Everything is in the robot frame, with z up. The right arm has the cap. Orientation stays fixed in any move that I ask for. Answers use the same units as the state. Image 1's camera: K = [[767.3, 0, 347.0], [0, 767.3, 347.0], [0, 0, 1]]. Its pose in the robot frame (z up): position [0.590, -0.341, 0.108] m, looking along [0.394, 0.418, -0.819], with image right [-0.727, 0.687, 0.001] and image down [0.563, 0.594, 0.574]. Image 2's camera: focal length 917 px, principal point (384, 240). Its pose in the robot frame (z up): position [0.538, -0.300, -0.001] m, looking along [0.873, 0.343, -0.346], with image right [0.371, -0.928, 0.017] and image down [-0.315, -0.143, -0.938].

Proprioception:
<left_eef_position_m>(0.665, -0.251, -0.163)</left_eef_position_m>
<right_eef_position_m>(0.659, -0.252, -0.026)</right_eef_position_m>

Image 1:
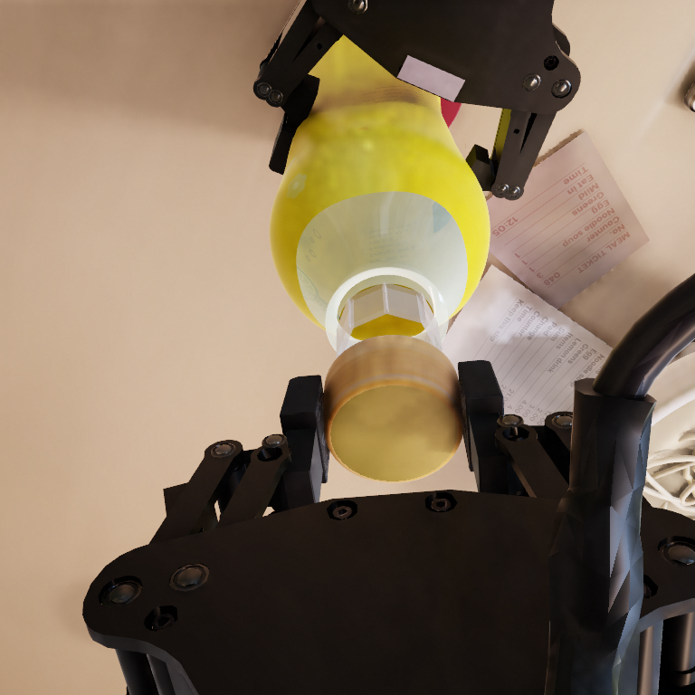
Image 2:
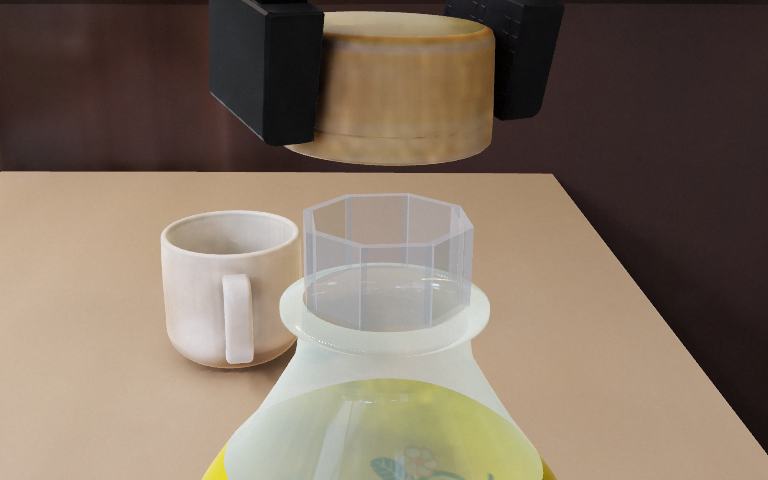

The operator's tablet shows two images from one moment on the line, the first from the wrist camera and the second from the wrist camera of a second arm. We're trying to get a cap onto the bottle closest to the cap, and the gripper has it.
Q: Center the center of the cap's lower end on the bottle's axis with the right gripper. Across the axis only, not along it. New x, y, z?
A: (0.658, -0.253, -0.026)
